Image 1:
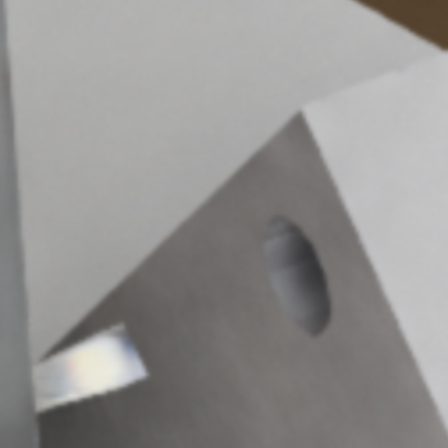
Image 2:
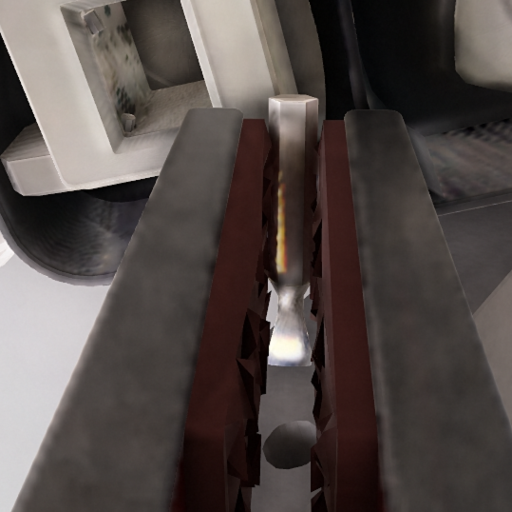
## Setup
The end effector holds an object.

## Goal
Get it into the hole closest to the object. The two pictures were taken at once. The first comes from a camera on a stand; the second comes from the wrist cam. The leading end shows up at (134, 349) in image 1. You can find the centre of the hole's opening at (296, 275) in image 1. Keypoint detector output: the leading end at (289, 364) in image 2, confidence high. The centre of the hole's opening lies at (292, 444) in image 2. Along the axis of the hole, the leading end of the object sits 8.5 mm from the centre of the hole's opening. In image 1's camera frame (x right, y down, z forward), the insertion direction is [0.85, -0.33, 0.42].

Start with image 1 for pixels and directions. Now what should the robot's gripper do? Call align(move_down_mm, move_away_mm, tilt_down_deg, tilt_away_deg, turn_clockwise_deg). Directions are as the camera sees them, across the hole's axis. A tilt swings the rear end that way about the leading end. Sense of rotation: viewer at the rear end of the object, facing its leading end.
align(-0.5, -2.7, 0, -19, 0)
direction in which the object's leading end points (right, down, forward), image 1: [0.93, -0.36, 0.11]
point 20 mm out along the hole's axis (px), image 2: (241, 288)
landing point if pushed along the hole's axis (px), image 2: (308, 425)
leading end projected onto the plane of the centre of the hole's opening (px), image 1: (279, 293)
